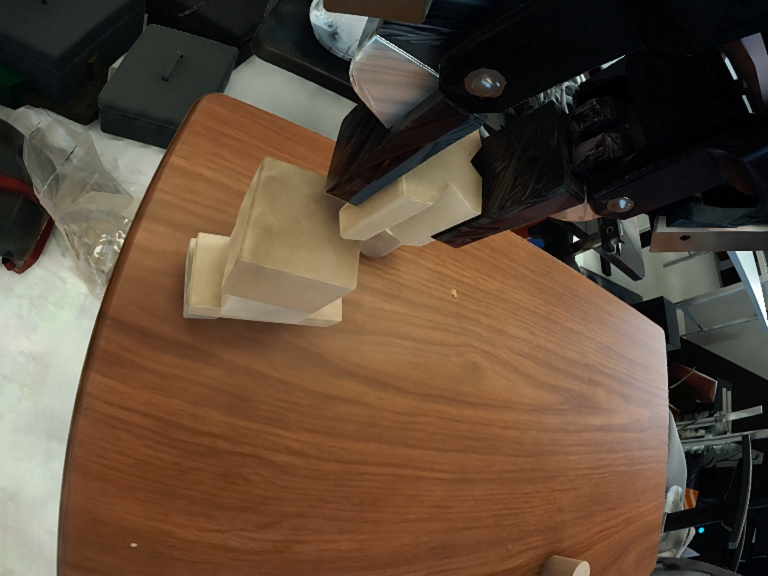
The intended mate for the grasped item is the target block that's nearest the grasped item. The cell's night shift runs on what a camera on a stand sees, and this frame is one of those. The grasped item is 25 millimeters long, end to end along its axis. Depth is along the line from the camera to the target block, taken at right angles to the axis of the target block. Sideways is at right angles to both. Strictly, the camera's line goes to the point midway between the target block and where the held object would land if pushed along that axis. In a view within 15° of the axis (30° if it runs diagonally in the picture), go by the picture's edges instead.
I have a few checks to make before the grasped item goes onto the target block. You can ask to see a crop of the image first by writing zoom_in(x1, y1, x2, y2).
zoom_in(170, 60, 530, 420)
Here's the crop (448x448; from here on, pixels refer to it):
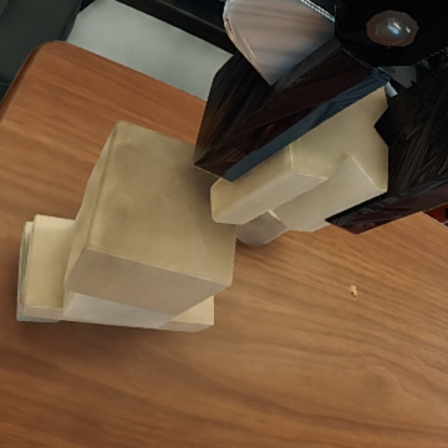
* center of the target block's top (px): (173, 199)
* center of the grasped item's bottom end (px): (261, 170)
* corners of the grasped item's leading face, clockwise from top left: (206, 107), (302, 129), (313, 233), (211, 222)
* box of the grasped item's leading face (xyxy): [206, 107, 313, 233]
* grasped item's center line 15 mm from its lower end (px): (307, 140)
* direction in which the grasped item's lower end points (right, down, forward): [-0.55, 0.18, 0.82]

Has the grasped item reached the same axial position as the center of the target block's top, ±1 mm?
no
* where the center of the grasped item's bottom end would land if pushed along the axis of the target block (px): (244, 185)

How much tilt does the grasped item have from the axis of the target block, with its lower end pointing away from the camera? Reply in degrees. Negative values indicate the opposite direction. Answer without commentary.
2

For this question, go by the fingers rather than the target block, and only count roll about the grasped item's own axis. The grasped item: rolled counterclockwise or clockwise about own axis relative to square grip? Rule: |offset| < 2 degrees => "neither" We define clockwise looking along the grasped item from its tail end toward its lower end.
counterclockwise

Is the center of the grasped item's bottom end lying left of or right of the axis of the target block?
right

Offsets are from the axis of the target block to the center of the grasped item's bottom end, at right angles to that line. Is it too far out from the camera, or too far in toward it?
Too far out from the camera, 14.8 mm.

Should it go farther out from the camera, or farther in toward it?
Farther in toward the camera, 14.8 mm.

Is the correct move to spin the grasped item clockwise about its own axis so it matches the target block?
yes

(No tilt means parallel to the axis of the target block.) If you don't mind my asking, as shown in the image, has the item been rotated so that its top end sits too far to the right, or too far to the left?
Its top end sits 5° too far to the right.

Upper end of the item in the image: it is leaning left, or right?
right
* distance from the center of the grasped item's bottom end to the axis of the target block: 16.9 mm
